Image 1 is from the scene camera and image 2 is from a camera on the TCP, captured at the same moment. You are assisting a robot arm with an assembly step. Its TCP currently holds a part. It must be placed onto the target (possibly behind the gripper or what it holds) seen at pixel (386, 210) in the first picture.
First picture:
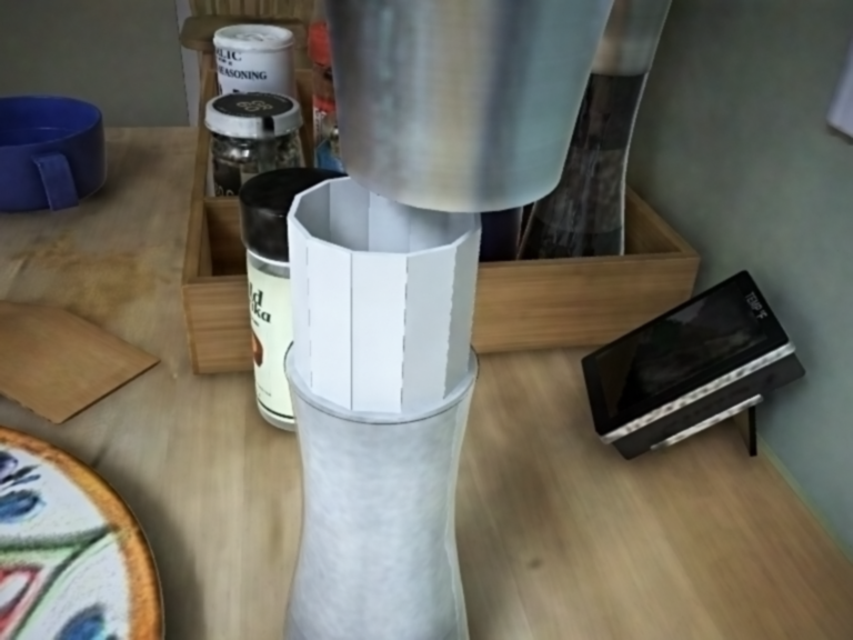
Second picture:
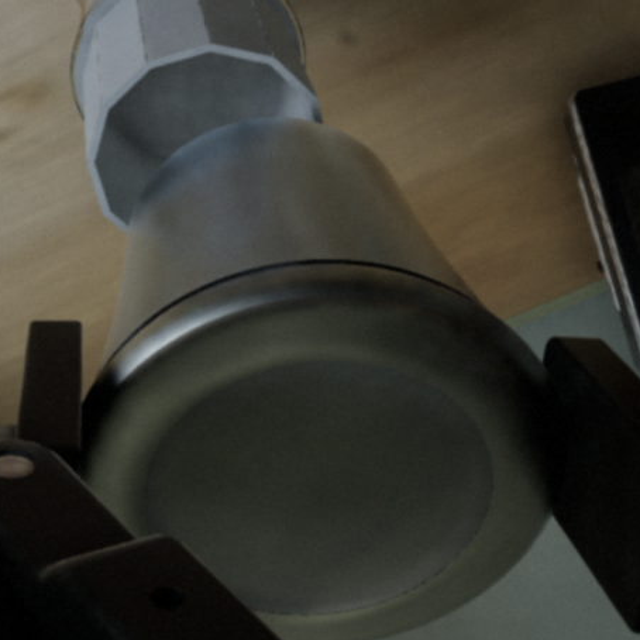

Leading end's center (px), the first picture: (450, 161)
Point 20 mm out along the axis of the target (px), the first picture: (388, 120)
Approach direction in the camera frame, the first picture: [-0.05, 0.84, 0.54]
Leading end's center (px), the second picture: (265, 241)
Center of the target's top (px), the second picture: (208, 158)
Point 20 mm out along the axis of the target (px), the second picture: (220, 214)
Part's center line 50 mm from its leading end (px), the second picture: (302, 431)
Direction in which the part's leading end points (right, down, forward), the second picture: [0.04, -0.55, 0.84]
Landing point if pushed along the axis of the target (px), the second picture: (258, 214)
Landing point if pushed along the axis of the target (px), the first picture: (447, 202)
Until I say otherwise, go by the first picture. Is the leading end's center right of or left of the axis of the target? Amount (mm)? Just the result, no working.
Right, 13.5 mm
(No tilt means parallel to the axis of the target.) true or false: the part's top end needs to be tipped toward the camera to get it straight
false
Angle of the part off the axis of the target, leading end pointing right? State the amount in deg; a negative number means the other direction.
-1
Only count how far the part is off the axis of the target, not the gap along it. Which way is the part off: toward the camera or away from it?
Away from the camera, 5.8 mm.
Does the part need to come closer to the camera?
Yes.
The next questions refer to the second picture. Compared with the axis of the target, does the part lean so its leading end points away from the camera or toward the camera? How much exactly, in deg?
Toward, 1 degree
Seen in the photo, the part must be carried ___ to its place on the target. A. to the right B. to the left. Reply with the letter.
B
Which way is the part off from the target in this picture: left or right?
right
